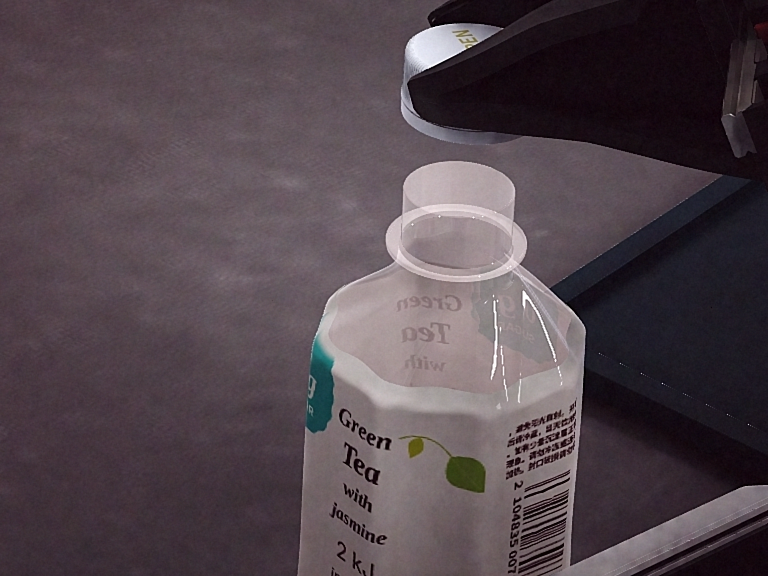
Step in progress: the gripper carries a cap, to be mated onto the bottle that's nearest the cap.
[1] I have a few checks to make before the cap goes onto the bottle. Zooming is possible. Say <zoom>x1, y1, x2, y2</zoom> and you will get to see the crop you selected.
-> <zoom>370, 60, 580, 270</zoom>
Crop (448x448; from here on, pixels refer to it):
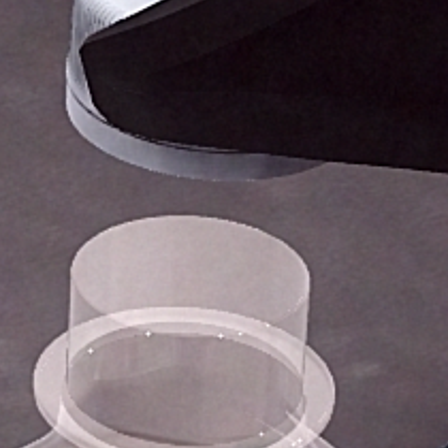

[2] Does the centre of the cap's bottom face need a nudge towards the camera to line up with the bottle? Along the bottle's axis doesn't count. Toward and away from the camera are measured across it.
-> Yes

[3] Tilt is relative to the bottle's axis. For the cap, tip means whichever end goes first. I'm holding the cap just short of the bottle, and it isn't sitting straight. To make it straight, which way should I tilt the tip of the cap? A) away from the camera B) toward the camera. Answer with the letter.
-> A

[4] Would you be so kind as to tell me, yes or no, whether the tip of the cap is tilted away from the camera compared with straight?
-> No
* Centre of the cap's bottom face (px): (212, 114)
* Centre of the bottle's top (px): (190, 273)
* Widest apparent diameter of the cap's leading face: 293 px
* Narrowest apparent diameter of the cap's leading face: 130 px
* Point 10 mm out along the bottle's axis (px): (196, 188)
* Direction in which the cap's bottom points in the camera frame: [-0.06, 0.87, 0.50]
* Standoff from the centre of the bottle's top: 15 mm
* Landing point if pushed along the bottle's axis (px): (204, 240)
